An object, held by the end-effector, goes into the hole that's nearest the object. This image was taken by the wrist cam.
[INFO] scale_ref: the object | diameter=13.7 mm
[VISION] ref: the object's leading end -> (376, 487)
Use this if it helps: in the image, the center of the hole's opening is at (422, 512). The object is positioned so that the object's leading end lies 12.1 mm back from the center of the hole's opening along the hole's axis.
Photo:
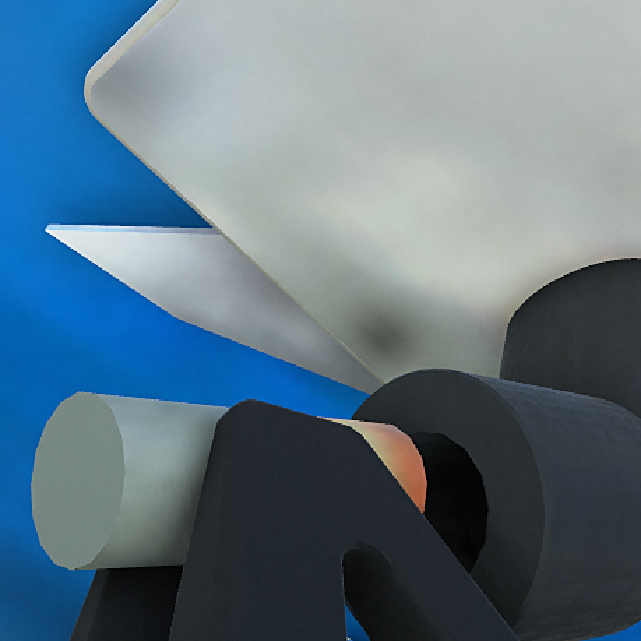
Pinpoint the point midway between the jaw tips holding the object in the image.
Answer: (238, 463)

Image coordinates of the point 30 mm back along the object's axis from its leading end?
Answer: (134, 480)

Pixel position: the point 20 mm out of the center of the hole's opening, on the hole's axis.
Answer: (298, 510)

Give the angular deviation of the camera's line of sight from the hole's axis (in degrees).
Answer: 39°

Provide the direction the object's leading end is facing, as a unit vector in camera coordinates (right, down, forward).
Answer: [0.67, 0.14, 0.73]

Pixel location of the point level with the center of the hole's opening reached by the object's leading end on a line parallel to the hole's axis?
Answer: (446, 490)

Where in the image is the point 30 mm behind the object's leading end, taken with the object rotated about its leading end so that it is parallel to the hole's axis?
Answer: (134, 478)

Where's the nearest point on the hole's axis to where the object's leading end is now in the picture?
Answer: (351, 511)

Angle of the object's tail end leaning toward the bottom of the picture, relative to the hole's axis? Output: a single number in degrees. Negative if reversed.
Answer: 0

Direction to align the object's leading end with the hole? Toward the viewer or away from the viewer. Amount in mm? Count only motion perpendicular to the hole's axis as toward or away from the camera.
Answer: Away, 3.5 mm

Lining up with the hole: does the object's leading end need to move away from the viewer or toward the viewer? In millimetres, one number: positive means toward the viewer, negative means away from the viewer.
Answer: -3.5

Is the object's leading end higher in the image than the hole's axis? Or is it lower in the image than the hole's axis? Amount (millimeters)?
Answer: Higher, 2.5 mm

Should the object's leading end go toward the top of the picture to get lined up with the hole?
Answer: No
